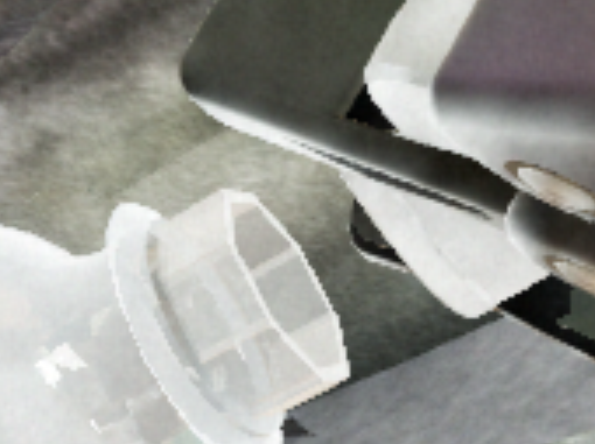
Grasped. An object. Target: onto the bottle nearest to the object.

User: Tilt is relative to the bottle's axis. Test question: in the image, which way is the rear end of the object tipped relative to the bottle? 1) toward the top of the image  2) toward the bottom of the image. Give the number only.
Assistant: 1
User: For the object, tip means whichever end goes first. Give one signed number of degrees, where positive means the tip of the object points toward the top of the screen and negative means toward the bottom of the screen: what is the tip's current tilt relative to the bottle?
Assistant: -3
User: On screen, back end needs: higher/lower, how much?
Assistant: Lower, 3°
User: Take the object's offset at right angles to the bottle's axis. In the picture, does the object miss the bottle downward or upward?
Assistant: It misses upward in the picture.
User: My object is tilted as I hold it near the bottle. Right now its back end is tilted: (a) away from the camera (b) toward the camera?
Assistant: a
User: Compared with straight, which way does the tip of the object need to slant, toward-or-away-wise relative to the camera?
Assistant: Away from the camera
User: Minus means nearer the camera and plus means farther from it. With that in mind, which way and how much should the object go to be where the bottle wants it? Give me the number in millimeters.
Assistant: +14 mm
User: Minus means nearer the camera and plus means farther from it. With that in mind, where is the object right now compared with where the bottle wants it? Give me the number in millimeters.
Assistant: -14 mm
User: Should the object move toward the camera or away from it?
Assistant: away
